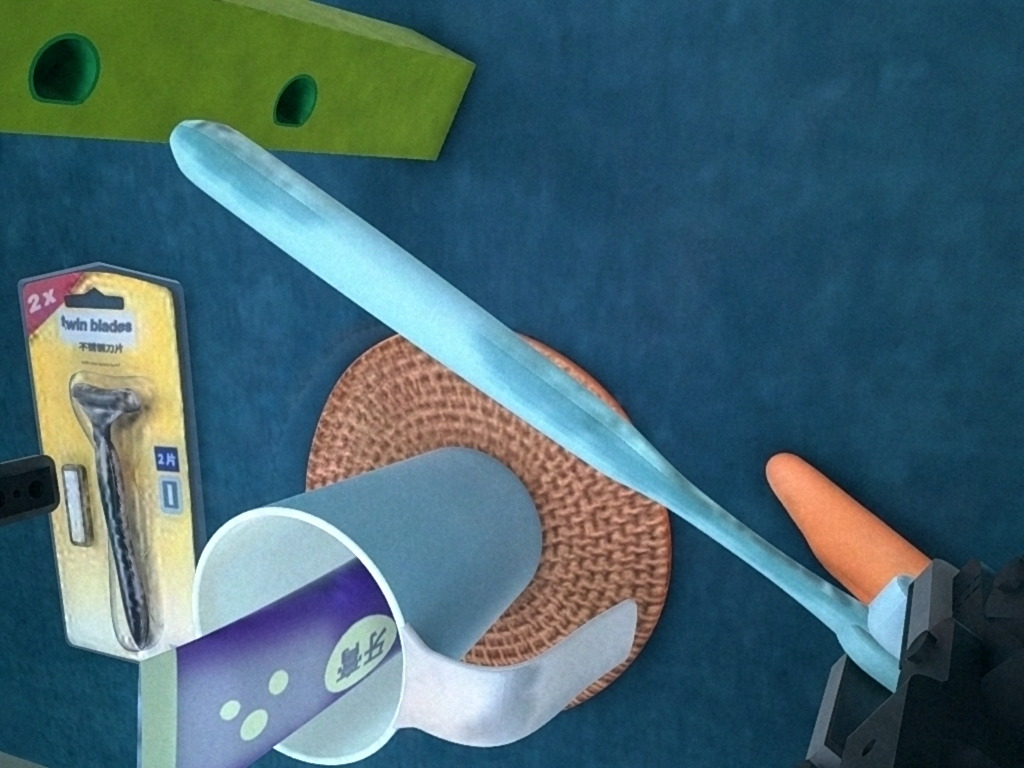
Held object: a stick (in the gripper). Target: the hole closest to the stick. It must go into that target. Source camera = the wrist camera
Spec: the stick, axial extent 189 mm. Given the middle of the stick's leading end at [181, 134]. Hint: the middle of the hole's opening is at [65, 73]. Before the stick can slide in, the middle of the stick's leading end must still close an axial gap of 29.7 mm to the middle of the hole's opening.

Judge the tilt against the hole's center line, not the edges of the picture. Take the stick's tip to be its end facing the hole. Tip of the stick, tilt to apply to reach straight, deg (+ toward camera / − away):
-9.8°
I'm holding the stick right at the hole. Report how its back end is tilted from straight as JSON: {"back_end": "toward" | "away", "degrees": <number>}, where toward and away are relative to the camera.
{"back_end": "away", "degrees": 9.8}
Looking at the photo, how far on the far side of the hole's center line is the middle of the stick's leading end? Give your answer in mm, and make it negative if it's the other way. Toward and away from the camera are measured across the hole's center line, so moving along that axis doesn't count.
4.1
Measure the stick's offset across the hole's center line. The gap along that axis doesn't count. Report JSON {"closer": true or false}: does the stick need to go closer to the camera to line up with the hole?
{"closer": true}
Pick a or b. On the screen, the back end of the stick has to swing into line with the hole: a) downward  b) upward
b
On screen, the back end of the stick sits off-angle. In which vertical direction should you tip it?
Up
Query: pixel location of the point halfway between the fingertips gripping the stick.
[932, 663]
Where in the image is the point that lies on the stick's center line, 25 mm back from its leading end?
[275, 201]
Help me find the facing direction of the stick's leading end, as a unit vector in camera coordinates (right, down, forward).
[-0.80, -0.58, 0.13]
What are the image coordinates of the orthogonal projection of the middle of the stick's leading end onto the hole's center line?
[163, 136]
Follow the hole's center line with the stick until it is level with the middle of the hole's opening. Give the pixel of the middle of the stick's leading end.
[84, 72]
